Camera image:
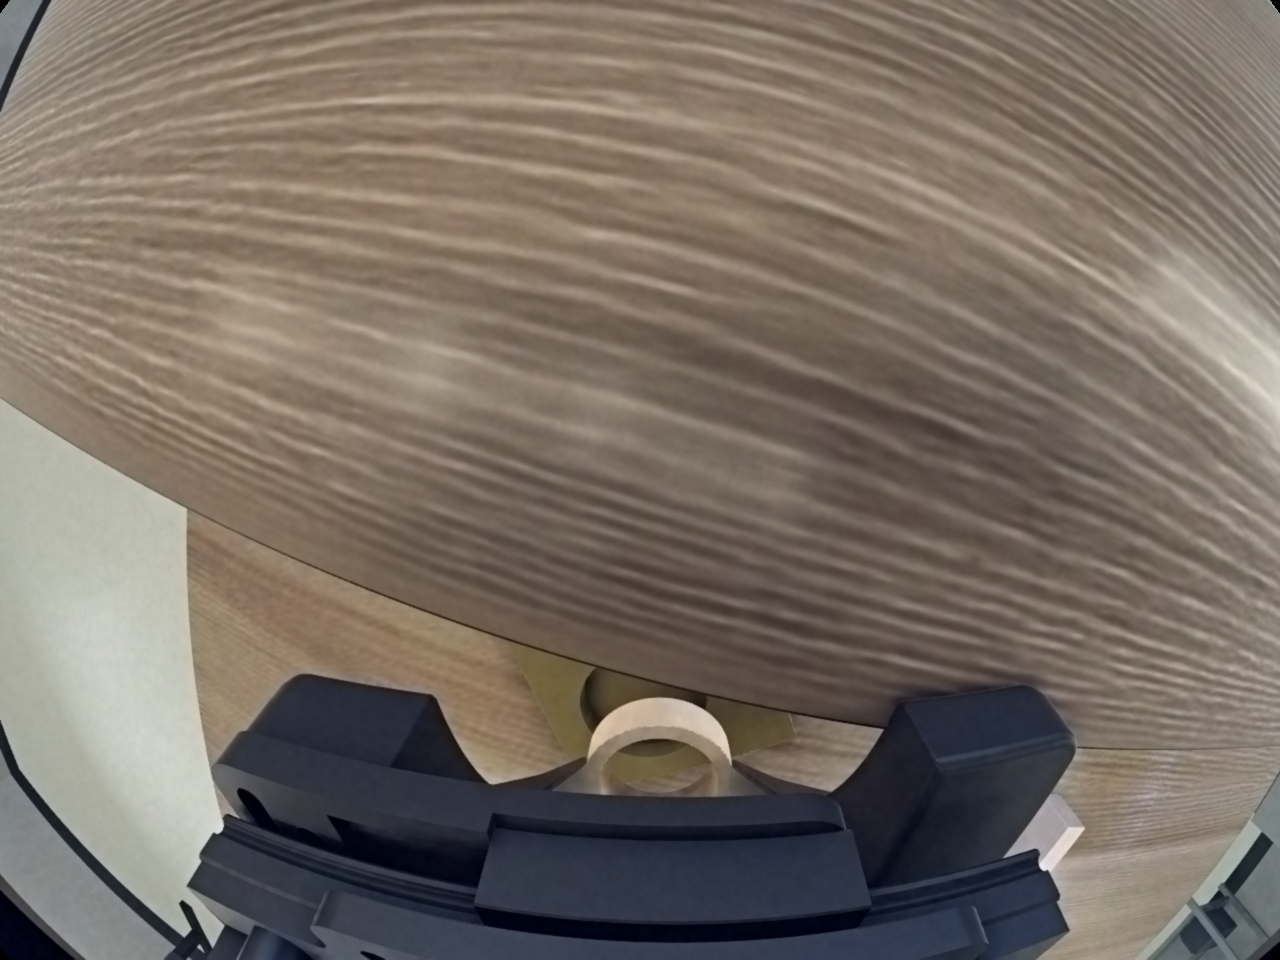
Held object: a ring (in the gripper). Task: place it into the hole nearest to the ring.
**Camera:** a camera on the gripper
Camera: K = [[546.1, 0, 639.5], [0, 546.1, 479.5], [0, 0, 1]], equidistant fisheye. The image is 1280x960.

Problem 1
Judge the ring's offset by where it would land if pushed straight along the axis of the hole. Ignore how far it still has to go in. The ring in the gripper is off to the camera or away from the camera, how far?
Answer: To the camera, 6.4 mm.
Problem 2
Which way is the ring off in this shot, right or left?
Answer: It's off to the right.
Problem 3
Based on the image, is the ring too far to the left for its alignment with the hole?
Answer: No
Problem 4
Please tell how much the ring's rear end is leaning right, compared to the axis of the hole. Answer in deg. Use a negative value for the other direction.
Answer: 3
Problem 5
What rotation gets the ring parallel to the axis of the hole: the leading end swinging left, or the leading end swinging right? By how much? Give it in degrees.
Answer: Right, 3°
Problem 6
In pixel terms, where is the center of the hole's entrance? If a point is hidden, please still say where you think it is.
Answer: (643, 707)
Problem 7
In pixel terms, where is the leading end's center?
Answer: (659, 753)
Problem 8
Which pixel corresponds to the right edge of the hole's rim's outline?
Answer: (706, 715)
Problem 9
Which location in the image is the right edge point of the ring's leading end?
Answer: (727, 758)
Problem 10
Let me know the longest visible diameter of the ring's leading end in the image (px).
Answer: 138 px
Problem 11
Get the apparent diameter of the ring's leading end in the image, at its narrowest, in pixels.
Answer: 105 px
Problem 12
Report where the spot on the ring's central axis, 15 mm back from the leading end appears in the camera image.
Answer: (658, 784)
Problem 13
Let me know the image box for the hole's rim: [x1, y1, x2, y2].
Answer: [580, 652, 707, 756]
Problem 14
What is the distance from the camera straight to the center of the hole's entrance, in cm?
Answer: 20.4 cm
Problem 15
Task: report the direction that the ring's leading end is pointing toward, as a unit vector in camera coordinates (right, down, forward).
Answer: [0.04, -0.15, 0.99]
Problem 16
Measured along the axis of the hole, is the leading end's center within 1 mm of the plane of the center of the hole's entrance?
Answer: No
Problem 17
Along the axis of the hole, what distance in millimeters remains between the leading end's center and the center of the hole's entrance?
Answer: 34.8 mm
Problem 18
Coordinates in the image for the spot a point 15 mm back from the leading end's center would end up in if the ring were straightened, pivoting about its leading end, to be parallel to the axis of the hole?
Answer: (655, 784)
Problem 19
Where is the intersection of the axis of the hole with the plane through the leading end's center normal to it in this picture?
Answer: (632, 765)
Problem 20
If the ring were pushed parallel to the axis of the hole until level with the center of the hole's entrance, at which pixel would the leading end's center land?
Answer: (665, 695)
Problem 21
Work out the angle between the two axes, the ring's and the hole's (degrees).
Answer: 3°
